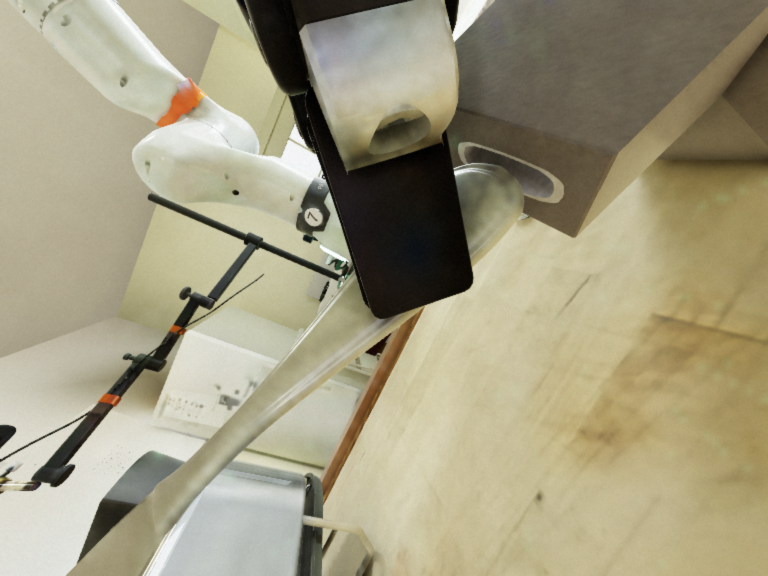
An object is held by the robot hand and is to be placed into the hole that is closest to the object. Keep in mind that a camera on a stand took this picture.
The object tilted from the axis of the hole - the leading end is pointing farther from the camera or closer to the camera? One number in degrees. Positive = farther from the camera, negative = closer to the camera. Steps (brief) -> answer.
Leading end at (500, 172)
50 mm back along its center line: (352, 321)
If it were straight, that would be at (351, 320)
The difference has a component of 0.2 px farther from the camera
At about 0.88 px/mm, that's 0.2 / 0.88 = 0.2 mm
Its rear end leans asin(0.2 / 50) = 0° that way
Final answer: 0
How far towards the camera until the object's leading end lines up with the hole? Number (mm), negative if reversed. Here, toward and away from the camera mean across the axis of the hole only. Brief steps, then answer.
Leading end at (500, 172), hole at (503, 170)
Gap along the axis ≈ 5.8 mm
Pushed straight in, it lands at (517, 154)
Its miss has a component of 21.4 px closer to the camera
Scale that way ≈ 2.8 px/mm
Offset = 21.4 / 2.8 = 7.6 mm
Final answer: -7.6
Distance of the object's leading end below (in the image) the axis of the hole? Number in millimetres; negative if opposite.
-0.4
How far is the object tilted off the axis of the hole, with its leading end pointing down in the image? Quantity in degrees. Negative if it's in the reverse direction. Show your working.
Leading end at (500, 172)
50 mm back along its center line: (352, 321)
If it were straight, that would be at (351, 320)
The difference has a component of 1.6 px down in the image
At about 4.13 px/mm, that's 1.6 / 4.13 = 0.4 mm
Its rear end leans asin(0.4 / 50) = 0° that way
Final answer: 0
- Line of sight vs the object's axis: 58°
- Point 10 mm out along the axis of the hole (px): (477, 197)
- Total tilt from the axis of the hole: 1°
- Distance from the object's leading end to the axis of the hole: 7.6 mm
